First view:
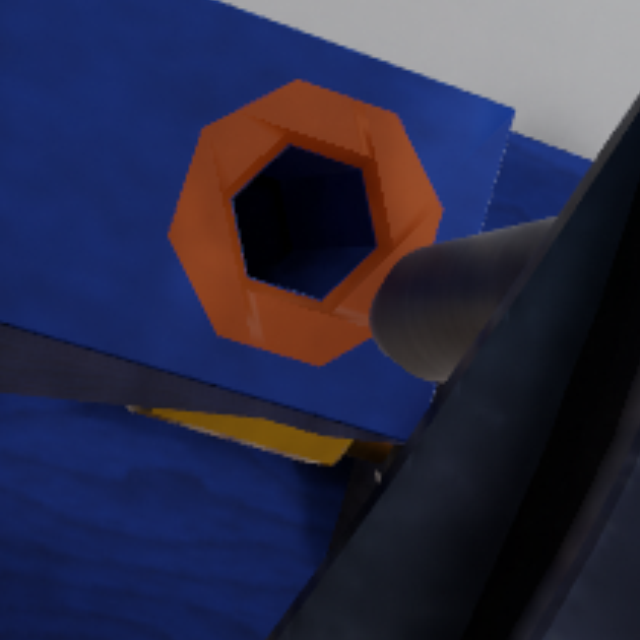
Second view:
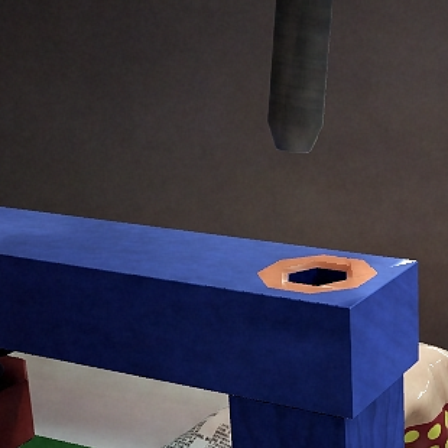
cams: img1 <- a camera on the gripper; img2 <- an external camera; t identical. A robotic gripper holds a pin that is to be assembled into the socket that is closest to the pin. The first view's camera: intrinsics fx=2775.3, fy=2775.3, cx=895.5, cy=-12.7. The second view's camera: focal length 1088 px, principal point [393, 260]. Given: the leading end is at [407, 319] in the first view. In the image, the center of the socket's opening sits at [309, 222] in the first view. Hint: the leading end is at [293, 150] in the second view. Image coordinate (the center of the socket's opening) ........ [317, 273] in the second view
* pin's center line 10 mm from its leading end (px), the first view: [473, 306]
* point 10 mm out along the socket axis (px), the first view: [353, 219]
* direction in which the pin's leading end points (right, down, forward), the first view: [-0.61, 0.18, 0.77]
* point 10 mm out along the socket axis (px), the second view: [315, 224]
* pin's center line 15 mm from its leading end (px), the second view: [299, 67]
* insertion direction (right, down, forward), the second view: [0.01, 0.95, 0.31]
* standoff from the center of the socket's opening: 26.1 mm
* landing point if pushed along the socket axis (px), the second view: [299, 286]
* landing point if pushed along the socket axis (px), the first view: [286, 318]
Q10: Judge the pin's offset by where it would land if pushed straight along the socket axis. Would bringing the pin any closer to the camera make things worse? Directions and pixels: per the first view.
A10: Yes
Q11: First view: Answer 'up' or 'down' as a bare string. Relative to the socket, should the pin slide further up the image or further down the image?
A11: up
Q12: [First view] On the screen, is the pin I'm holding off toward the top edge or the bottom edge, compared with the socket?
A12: bottom
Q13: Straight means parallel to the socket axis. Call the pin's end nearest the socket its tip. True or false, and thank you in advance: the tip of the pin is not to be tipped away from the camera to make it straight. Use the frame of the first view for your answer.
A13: False
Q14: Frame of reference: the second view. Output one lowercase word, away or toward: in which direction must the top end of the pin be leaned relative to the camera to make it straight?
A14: toward
